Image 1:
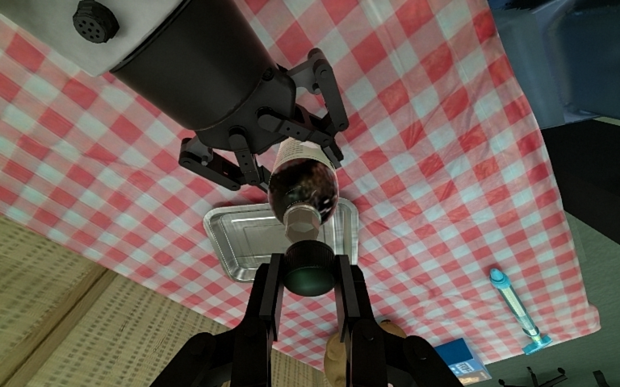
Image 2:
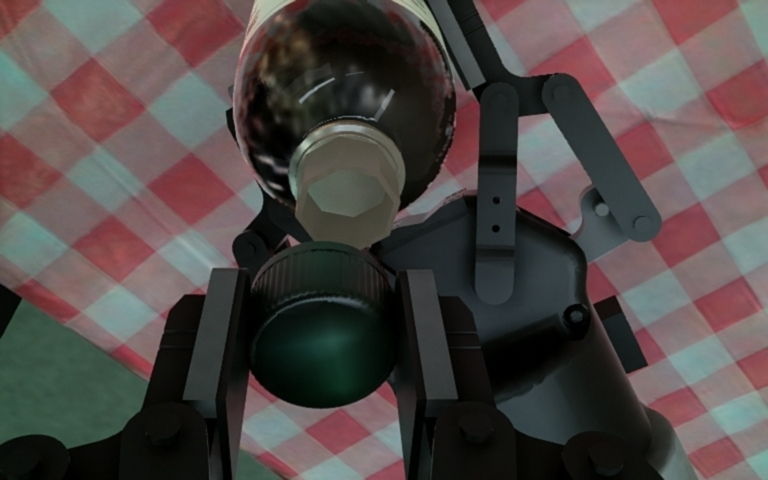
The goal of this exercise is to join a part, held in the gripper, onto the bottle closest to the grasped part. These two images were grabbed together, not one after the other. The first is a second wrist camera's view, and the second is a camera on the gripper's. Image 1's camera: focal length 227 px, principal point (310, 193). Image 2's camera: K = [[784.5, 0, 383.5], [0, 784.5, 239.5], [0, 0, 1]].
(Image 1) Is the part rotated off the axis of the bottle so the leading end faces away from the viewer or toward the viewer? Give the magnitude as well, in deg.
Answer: 3° toward
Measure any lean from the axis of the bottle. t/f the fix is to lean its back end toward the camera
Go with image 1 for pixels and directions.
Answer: true
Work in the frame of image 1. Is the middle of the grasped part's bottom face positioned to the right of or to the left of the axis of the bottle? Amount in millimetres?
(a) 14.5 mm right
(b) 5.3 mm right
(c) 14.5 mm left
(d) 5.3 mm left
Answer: b
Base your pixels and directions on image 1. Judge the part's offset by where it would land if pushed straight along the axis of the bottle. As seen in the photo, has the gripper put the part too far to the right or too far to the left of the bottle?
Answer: It has put it too far to the right.
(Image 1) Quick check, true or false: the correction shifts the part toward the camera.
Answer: False
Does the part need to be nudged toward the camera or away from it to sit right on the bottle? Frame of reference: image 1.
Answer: Away from it
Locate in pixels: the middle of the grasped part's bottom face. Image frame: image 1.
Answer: (309, 256)
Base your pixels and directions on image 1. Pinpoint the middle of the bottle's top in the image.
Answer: (301, 233)
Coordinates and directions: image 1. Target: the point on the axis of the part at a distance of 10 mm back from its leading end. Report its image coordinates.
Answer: (309, 271)
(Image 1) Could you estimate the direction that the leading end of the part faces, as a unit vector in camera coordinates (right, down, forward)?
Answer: [0.01, -0.58, 0.81]
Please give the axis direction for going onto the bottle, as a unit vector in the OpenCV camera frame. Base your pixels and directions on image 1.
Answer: [-0.01, -0.53, 0.85]
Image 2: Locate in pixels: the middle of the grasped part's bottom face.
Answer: (322, 301)
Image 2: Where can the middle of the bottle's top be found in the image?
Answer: (347, 209)
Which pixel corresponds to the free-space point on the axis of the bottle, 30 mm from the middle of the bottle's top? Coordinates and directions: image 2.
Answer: (348, 289)
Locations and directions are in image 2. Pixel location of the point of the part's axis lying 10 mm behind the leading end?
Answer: (322, 330)
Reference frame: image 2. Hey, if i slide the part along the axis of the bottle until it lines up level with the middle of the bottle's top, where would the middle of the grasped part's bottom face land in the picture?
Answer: (324, 230)
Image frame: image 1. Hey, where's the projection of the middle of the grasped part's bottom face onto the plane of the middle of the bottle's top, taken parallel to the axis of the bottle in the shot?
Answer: (309, 227)
